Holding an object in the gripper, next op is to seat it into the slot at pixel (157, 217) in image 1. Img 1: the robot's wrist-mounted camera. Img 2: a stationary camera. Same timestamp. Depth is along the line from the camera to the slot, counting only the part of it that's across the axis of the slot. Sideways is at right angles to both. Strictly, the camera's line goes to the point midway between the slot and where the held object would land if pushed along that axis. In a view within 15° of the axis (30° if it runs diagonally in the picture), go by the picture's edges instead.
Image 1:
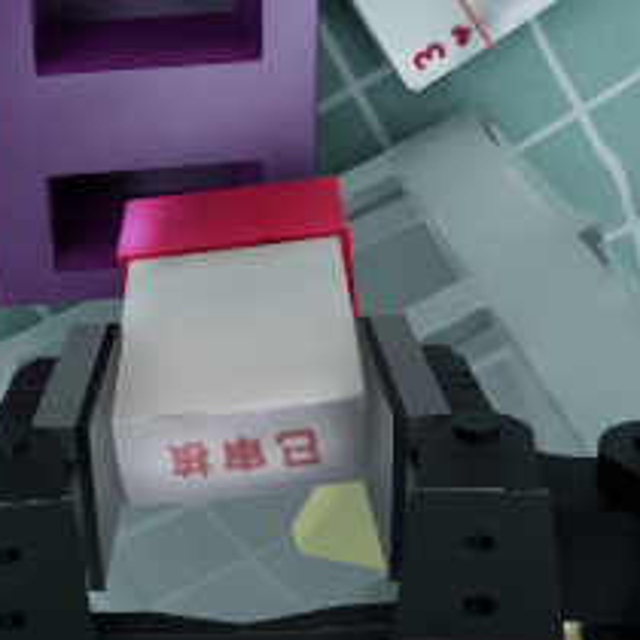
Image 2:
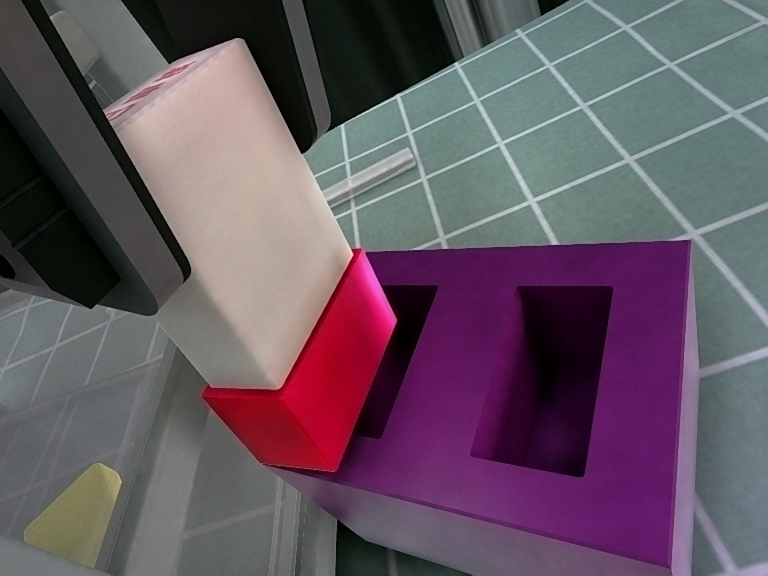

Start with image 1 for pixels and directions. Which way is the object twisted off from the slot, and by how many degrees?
Counterclockwise, 7°
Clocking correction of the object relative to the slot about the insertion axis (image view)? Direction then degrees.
CW 7 deg
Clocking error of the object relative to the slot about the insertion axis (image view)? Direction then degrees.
CCW 7 deg
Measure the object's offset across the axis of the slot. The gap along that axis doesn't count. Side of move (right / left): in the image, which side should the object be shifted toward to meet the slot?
Left
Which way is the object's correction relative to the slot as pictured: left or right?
Left
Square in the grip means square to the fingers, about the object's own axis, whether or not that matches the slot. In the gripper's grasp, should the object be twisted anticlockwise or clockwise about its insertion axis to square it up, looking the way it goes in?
Clockwise
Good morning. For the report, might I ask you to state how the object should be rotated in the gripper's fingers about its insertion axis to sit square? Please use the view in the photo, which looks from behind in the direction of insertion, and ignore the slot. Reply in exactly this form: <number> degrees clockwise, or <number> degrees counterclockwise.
6 degrees clockwise
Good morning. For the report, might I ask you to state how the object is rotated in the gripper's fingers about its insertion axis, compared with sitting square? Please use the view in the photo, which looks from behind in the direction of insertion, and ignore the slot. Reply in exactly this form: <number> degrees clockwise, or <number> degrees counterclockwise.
6 degrees counterclockwise
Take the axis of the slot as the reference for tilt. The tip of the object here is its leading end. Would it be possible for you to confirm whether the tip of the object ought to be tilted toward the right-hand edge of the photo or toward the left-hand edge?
It ought to be tilted toward the left-hand edge.
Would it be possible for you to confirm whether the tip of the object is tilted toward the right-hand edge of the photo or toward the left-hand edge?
It is tilted toward the right-hand edge.
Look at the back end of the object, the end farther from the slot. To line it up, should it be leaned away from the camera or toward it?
Away
